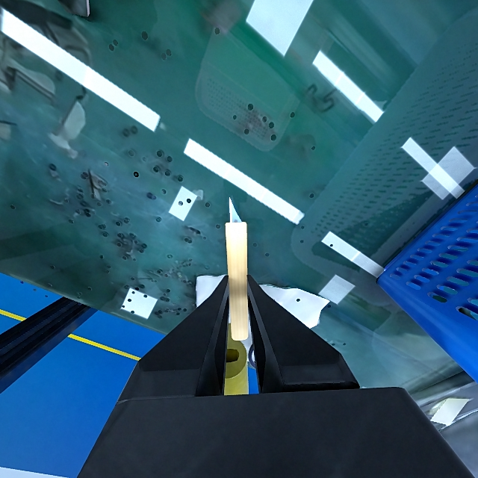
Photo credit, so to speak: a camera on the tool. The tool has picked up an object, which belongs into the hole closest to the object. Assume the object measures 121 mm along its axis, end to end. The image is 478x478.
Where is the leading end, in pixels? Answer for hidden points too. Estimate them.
(239, 337)
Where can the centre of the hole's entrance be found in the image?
(228, 355)
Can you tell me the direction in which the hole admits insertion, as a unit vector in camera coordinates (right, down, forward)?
[0.05, 0.95, 0.32]
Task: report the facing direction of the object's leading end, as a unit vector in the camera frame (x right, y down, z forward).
[0.03, 0.97, 0.23]
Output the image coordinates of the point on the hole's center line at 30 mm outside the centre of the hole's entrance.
(226, 332)
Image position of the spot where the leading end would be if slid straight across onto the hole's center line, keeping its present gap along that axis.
(226, 335)
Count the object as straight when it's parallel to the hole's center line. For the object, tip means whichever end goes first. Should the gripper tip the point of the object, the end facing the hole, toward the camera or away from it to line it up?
Away from it
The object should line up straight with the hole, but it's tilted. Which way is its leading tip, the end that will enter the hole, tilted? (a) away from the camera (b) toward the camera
b
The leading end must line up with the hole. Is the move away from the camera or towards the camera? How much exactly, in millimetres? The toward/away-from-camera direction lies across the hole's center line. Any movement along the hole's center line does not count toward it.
3.6 mm away
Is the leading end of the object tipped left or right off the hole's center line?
Left
